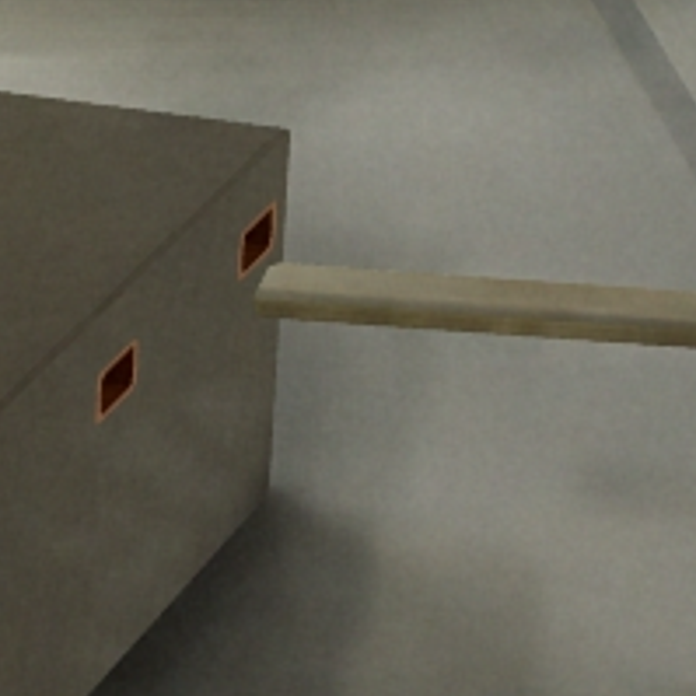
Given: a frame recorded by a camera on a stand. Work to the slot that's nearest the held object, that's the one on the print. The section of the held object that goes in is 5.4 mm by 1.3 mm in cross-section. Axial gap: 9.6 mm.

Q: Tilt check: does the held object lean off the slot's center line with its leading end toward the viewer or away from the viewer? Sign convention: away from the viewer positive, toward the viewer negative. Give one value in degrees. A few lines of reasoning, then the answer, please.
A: If it were straight, the held object would be seen about 76° from end-on
It's seen about 78° from end-on
Its back end leans 78 - 76 = 2° away from the viewer, so its leading end points toward the viewer
Answer: -2
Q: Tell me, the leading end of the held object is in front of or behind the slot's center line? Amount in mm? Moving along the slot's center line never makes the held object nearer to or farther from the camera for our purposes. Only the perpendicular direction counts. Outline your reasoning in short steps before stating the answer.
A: Leading end at x=262, y=289, slot at x=117, y=380
Gap along the axis ≈ 9.6 mm
Pushed straight in, it lands at x=99, y=267
Its miss has a component of 32.6 px toward the viewer
Scale that way ≈ 4.49 px/mm
Offset = 32.6 / 4.49 = 7.3 mm
Answer: In front, 7.3 mm
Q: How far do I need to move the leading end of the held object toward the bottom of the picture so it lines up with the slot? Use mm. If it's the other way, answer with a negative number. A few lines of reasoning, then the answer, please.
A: Leading end at x=262, y=289, slot at x=117, y=380
Gap along the axis ≈ 9.6 mm
Pushed straight in, it lands at x=99, y=267
Its miss has a component of 110.0 px toward the top of the picture
Scale that way ≈ 17.48 px/mm
Offset = 110.0 / 17.48 = 6.3 mm
Answer: 6.3
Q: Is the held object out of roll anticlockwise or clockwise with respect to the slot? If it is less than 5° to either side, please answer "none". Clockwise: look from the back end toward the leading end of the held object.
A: Anticlockwise
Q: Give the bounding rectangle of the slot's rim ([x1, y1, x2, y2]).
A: [99, 344, 134, 418]
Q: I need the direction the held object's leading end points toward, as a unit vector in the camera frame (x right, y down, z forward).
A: [-0.96, -0.06, 0.28]
